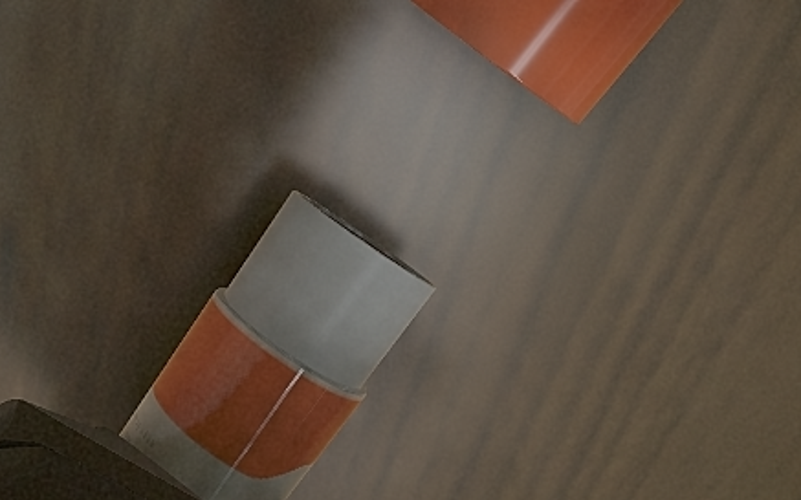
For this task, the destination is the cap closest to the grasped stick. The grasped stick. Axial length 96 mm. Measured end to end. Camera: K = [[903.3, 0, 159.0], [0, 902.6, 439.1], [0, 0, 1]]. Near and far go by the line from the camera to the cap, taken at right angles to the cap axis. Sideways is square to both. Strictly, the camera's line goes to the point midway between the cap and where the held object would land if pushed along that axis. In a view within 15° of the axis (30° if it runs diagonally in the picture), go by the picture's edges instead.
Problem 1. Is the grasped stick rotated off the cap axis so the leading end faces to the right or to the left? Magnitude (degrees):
3° left
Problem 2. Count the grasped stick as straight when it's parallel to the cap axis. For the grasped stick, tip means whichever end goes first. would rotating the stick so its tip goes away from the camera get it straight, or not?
no
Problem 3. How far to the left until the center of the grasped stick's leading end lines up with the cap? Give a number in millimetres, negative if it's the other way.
+2
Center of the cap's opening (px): (489, 58)
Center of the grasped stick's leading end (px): (364, 238)
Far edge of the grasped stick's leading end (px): (366, 235)
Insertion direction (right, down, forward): [0.52, -0.70, -0.50]
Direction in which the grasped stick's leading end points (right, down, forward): [0.53, -0.78, -0.33]
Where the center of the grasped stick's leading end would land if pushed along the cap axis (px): (500, 66)
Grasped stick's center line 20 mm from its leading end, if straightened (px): (281, 344)
